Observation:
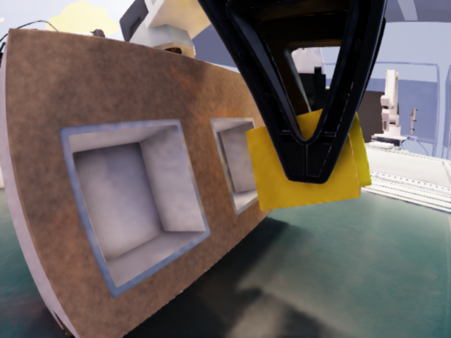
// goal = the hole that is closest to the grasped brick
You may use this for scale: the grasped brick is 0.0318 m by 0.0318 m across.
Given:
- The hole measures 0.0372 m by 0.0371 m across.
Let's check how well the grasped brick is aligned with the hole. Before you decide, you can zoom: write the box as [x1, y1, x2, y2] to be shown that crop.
[150, 50, 400, 300]
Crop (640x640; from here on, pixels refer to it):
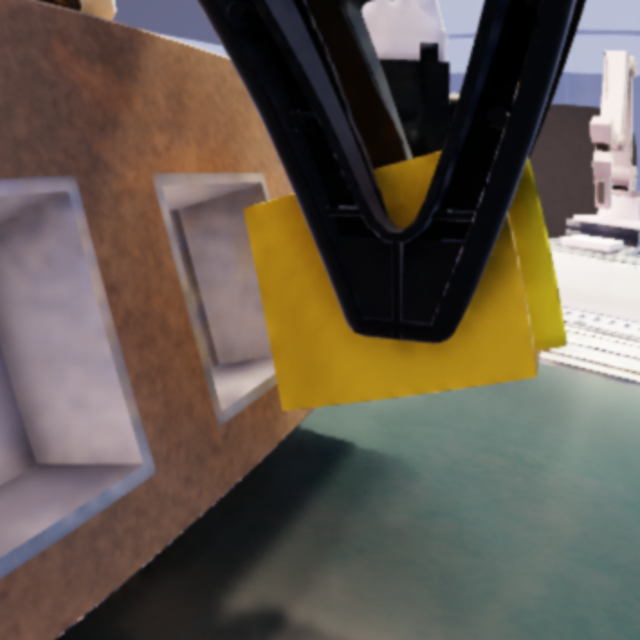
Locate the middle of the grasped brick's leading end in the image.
[304, 302]
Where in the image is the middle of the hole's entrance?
[245, 281]
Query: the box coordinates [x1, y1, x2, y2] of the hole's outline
[162, 182, 305, 411]
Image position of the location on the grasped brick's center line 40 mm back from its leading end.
[532, 254]
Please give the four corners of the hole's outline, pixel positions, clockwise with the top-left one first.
[162, 185], [261, 182], [305, 351], [221, 411]
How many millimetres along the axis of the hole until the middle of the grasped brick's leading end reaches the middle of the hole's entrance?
10.6 mm
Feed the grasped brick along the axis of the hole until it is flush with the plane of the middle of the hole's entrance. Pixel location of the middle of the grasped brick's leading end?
[252, 313]
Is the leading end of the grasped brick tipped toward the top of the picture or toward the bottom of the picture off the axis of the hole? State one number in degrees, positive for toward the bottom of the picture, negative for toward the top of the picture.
0
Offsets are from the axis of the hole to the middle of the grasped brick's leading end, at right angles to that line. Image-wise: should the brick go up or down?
Up
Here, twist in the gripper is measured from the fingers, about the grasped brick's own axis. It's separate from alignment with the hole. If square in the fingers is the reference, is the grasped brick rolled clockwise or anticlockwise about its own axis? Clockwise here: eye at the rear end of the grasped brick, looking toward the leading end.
Clockwise
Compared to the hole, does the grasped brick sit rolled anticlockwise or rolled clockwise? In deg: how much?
Clockwise, 8°
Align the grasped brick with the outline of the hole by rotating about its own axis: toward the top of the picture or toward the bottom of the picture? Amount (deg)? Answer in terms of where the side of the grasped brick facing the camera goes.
Down, 8°
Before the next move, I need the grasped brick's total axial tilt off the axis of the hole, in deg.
1°
